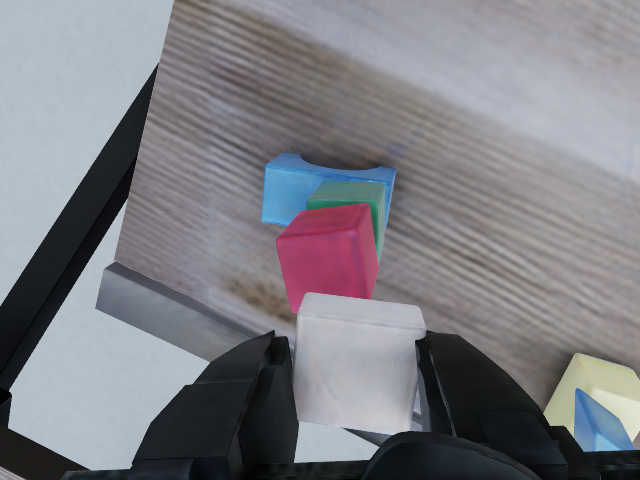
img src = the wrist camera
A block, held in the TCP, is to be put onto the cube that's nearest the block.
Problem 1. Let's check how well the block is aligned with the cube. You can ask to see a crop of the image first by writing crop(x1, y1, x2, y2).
crop(200, 90, 540, 430)
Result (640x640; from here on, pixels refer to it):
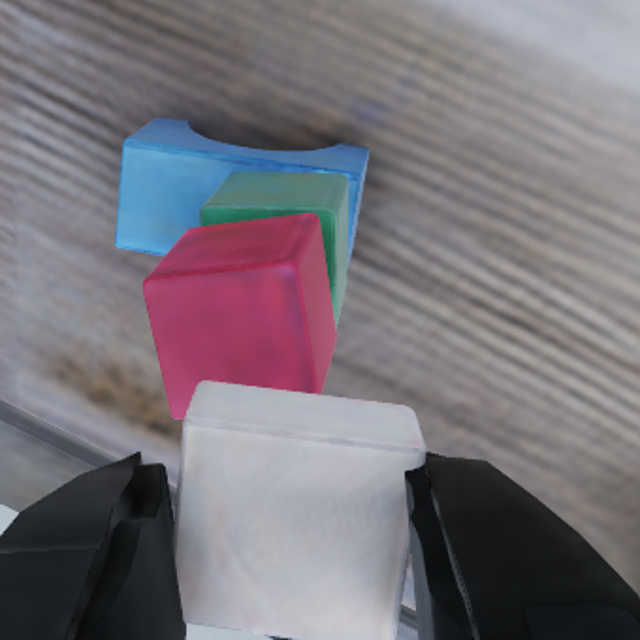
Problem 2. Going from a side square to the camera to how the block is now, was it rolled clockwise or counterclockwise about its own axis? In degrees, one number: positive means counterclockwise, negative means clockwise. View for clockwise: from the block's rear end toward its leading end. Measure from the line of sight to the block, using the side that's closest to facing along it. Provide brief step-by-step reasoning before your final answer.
Across its leading end, its midline runs from (189, 471) to (399, 499)
Square to the camera, that would run from (188, 478) to (400, 493)
So it's rolled about 4° clockwise
Answer: -4
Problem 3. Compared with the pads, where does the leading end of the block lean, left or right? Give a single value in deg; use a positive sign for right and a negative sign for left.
+1
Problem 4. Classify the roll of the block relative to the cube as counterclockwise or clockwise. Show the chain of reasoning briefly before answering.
Across its leading end, its midline runs from (189, 471) to (399, 499)
Matched to the cube, that would run from (190, 495) to (400, 474)
So it's rolled about 15° clockwise
Answer: Clockwise
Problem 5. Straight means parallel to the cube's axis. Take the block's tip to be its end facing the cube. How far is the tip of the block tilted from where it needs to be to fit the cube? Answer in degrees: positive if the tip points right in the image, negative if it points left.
-4°
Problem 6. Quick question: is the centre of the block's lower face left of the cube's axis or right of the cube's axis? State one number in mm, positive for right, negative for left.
+17.6
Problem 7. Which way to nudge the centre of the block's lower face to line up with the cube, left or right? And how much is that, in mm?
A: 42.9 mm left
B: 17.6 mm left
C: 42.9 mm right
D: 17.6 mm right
B
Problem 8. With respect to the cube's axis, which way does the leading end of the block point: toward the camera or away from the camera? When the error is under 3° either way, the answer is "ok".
Away
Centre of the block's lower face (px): (293, 485)
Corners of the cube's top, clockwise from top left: (136, 277), (296, 261), (321, 416), (170, 422)
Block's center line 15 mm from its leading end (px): (290, 539)
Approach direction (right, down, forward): [0.23, -0.37, 0.90]
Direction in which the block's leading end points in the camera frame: [0.10, -0.22, 0.97]
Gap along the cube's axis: 34.4 mm
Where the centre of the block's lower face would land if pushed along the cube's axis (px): (322, 374)
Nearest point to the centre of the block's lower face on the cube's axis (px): (177, 448)
